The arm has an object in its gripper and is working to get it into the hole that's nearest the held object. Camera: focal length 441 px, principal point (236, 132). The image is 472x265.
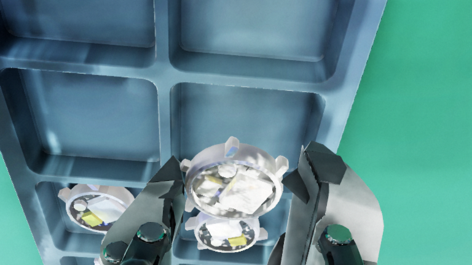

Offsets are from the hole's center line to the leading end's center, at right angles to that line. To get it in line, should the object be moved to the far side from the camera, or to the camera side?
To the far side from the camera, 8.0 mm.
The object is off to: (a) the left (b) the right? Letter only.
a
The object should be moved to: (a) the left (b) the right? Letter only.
b
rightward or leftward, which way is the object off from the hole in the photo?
leftward
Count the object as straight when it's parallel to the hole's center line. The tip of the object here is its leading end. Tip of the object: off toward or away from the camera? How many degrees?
Toward, 2°
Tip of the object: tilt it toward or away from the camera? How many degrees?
Away, 2°
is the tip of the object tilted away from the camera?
no
